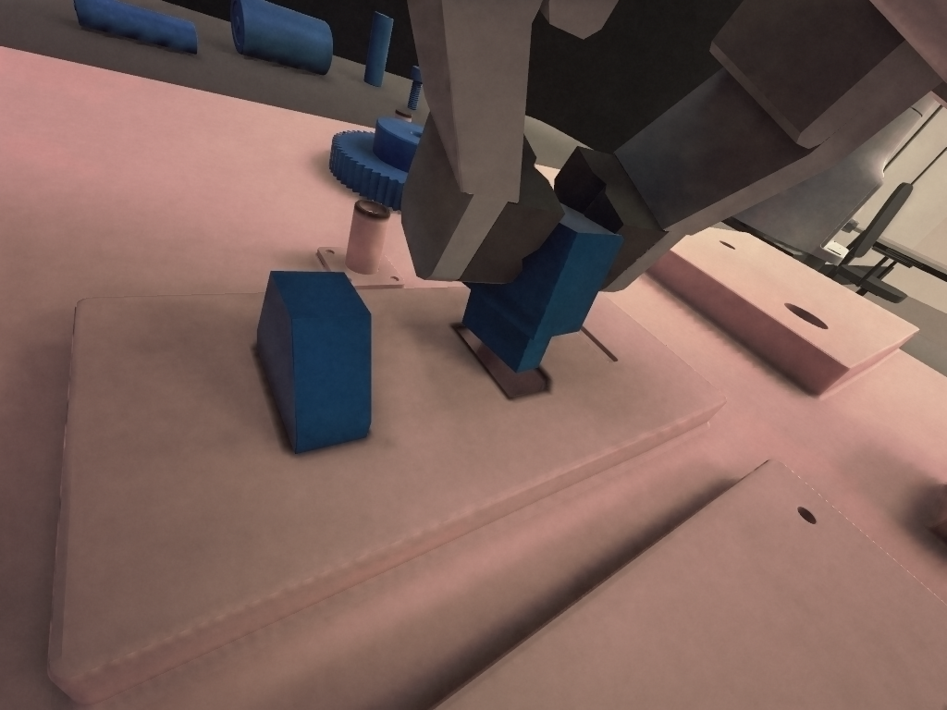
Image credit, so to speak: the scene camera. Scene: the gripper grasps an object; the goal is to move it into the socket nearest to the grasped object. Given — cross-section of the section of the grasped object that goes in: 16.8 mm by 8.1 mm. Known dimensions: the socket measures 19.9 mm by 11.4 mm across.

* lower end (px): (502, 343)
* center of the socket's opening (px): (503, 355)
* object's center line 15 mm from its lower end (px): (529, 271)
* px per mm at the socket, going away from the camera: 2.8
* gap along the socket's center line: 0.0036 m
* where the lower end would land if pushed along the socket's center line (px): (495, 357)
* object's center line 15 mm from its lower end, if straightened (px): (534, 275)
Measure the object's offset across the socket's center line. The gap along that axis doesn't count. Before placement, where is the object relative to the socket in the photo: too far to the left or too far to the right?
It's too far to the left.
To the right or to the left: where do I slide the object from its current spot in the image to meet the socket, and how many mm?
To the right, 1.3 mm
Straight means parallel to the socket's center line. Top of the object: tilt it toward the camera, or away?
Toward
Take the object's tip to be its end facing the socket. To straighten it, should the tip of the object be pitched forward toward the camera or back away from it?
The tip should be pitched back away from the camera.
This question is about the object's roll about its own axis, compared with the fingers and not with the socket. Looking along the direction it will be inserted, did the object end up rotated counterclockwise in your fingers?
Yes
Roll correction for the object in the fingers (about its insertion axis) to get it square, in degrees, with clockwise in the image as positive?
11°
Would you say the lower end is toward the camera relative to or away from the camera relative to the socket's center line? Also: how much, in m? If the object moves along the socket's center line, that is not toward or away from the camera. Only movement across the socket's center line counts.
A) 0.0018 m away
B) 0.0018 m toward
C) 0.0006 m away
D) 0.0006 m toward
B
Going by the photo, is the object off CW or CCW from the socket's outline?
It's off 3° CCW.
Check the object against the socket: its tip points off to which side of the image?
Right
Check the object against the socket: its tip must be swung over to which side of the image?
Left
